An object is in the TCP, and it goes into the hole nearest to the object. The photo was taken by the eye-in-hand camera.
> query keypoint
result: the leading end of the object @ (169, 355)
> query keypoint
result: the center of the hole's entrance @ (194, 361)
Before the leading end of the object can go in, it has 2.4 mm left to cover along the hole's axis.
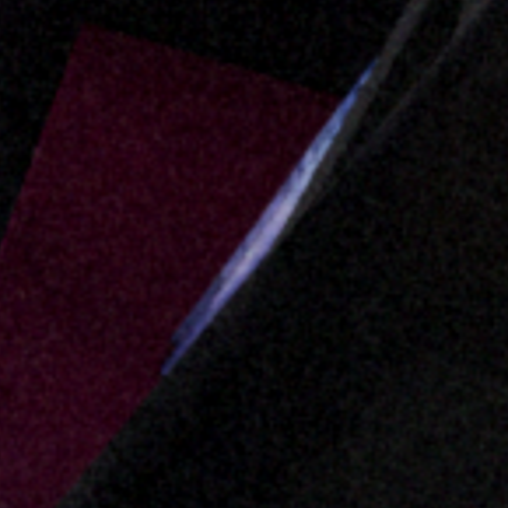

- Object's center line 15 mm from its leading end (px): (235, 285)
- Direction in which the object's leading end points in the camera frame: [-0.49, 0.51, 0.71]
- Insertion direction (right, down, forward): [-0.29, 0.72, 0.63]
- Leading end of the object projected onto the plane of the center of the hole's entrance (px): (164, 371)
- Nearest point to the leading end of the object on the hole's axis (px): (200, 346)
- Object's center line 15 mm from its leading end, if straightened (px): (203, 250)
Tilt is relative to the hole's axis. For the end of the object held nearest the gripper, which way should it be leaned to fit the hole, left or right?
left
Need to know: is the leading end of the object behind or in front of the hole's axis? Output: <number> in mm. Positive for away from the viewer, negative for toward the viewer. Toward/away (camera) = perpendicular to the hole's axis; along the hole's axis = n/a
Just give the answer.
-2
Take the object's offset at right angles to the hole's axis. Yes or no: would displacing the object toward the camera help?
No
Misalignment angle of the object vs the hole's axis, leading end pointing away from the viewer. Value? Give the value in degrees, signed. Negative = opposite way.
+9
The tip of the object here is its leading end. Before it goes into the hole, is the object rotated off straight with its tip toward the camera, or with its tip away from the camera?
It's rotated with its tip away from the camera.
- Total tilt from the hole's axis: 17 degrees
